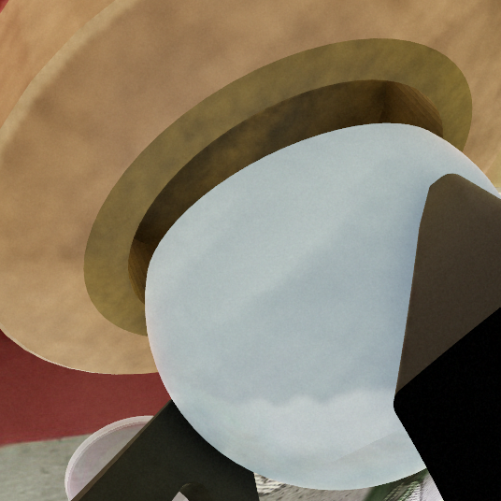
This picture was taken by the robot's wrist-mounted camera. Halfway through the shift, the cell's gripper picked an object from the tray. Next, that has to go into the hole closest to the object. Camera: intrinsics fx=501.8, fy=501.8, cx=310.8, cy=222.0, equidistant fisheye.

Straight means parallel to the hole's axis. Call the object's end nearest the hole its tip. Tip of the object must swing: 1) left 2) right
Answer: 1
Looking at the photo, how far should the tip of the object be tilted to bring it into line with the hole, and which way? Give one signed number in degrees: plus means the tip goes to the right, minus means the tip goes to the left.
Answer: -5.3°
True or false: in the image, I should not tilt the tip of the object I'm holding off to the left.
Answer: False
